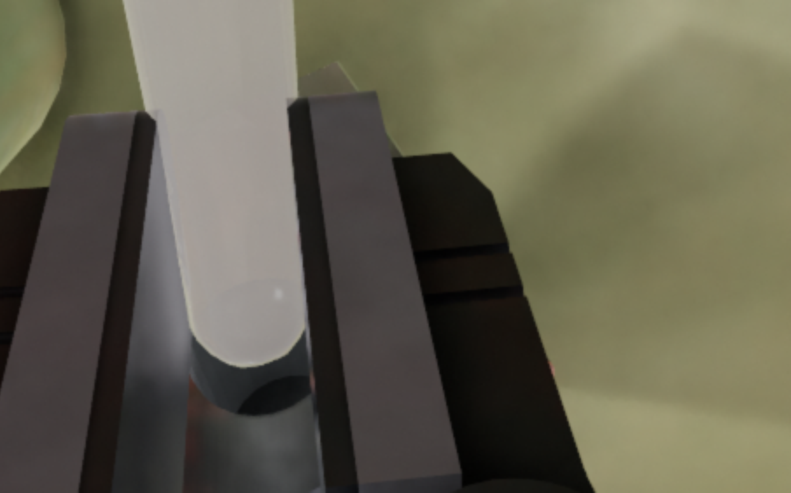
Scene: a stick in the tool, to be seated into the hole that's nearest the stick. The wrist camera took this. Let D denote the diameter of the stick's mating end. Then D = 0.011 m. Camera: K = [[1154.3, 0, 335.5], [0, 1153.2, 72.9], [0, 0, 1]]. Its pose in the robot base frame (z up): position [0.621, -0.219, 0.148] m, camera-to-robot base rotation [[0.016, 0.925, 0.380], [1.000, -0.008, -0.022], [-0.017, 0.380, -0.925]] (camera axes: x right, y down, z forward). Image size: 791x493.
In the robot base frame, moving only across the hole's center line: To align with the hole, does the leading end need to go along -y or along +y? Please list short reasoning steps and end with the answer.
Move right ≈ 0.7 mm, along [-0.24, 0.93, -0.27]
Move farther from the camera ≈ 4.2 mm, along [-0.38, -0.35, -0.86]
y: 0.7 × 0.93 + 4.2 × -0.35 = -0.8 mm
Final answer: -y
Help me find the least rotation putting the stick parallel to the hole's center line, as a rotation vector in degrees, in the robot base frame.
[-1, 21, 3]
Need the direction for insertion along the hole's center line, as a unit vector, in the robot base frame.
[0.89, 0.10, -0.44]
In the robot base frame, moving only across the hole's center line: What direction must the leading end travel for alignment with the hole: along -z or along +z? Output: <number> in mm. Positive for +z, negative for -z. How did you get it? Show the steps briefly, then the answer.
Move right ≈ 0.7 mm, along [-0.24, 0.93, -0.27]
Move farther from the camera ≈ 4.2 mm, along [-0.38, -0.35, -0.86]
z: 0.7 × -0.27 + 4.2 × -0.86 = -3.8 mm
Final answer: -3.8
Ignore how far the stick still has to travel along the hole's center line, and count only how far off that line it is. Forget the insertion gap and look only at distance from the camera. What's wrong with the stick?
Too close to the camera.
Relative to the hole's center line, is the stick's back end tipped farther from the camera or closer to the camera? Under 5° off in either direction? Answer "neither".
Farther
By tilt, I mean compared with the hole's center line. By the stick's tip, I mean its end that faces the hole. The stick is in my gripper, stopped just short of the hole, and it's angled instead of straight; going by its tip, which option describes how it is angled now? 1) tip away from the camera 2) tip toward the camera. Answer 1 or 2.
2
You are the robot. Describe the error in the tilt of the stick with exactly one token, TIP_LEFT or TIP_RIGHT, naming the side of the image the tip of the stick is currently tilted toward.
TIP_LEFT
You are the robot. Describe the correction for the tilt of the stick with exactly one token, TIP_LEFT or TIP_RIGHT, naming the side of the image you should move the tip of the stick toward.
TIP_RIGHT
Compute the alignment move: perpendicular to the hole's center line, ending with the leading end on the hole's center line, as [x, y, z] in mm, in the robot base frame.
[-1.8, -0.8, -3.8]
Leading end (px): [255, 351]
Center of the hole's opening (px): [261, 344]
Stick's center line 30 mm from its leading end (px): [214, 24]
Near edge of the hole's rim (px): [284, 410]
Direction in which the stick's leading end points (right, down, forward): [0.07, 0.89, 0.45]
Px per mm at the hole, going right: 11.2
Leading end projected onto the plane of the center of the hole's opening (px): [268, 387]
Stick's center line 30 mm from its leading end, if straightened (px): [175, 126]
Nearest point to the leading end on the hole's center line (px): [248, 307]
